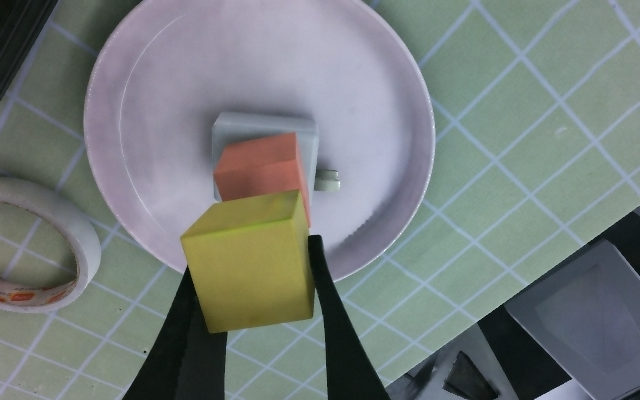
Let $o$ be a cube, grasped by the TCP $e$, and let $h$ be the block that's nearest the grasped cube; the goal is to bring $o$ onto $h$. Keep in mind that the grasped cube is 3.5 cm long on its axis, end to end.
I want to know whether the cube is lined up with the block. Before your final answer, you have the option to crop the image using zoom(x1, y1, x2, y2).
zoom(160, 110, 410, 360)
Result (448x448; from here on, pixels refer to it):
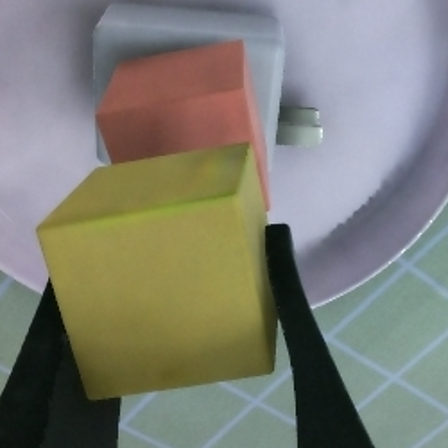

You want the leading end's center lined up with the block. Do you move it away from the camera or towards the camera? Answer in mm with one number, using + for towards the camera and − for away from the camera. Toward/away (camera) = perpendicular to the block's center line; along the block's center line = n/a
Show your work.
Leading end at (190, 227), block at (186, 166)
Gap along the axis ≈ 21.6 mm
Pushed straight on, it lands at (196, 177)
Its miss has a component of 9.9 px away from the camera
Scale that way ≈ 3.56 px/mm
Offset = 9.9 / 3.56 = 2.8 mm
Final answer: 2.8

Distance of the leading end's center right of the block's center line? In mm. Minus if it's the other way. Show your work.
Leading end at (190, 227), block at (186, 166)
Gap along the axis ≈ 21.6 mm
Pushed straight on, it lands at (196, 177)
Its miss has a component of 11.3 px right
Scale that way ≈ 4.15 px/mm
Offset = 11.3 / 4.15 = 2.7 mm
Final answer: 2.7

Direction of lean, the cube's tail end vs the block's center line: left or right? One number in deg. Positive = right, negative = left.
-6

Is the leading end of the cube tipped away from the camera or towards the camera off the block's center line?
Away

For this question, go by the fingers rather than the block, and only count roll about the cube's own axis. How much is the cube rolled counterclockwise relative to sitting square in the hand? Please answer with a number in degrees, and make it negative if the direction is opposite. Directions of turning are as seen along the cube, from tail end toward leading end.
3
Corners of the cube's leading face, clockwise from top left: (94, 166), (251, 138), (282, 285), (133, 309)
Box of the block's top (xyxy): [92, 86, 272, 237]
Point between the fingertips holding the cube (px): (186, 259)
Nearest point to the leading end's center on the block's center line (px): (179, 215)
